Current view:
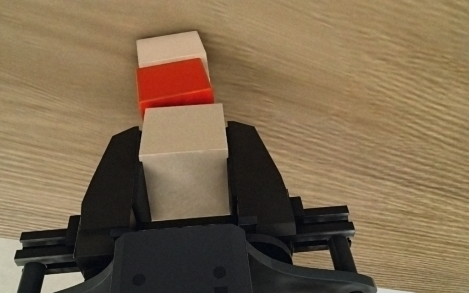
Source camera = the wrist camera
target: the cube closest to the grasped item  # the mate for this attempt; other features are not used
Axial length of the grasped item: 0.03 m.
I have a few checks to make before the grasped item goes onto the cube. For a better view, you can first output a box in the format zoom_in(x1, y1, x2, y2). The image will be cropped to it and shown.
zoom_in(90, 60, 270, 240)
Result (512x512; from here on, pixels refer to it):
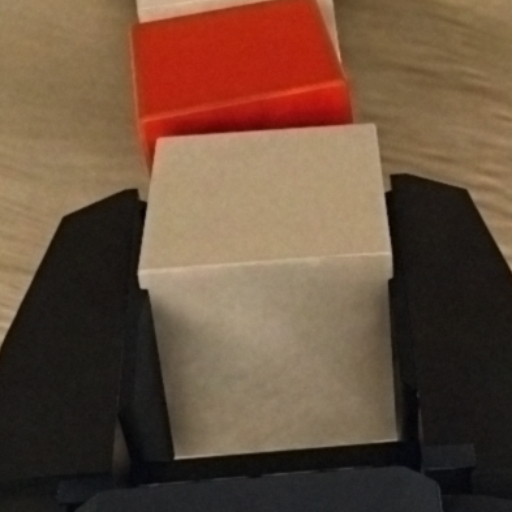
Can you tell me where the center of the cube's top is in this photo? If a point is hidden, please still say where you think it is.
[259, 186]
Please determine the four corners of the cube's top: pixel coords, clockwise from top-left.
[132, 119], [349, 79], [372, 246], [175, 285]
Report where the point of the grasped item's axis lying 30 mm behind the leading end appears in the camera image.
[276, 360]
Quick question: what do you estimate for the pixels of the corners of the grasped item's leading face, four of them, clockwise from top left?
[156, 135], [375, 120], [383, 295], [185, 310]
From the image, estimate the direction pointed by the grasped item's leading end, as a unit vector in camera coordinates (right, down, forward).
[-0.09, -0.58, 0.81]
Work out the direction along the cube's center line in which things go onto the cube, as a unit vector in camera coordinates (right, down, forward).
[-0.21, -0.57, 0.79]
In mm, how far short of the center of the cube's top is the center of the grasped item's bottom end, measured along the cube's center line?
6 mm
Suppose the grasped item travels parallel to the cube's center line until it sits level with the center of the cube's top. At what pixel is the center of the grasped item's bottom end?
[271, 195]
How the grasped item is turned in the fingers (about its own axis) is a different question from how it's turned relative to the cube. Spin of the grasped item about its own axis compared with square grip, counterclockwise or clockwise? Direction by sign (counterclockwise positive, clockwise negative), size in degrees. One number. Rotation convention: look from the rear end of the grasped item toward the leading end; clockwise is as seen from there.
0
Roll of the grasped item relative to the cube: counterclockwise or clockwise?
clockwise
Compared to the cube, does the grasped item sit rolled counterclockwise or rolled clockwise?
clockwise
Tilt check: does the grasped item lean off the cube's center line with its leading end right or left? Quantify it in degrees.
right, 7°
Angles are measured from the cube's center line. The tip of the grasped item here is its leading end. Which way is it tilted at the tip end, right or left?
right
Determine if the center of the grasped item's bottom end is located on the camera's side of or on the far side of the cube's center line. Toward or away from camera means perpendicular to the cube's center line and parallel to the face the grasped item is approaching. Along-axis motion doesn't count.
far side
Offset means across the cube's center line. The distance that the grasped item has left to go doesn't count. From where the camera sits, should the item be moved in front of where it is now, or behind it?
in front
